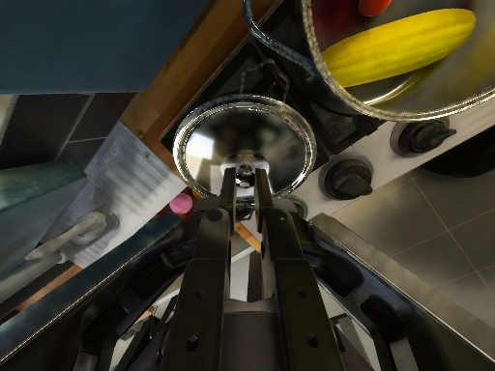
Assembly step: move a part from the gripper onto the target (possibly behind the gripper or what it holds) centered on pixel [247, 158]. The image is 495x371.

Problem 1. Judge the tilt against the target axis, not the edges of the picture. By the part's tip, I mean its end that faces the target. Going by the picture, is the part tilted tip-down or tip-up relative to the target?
tip-up
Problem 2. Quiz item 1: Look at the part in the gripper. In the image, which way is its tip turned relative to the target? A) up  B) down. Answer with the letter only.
A
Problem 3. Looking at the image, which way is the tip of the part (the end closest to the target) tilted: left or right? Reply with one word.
left
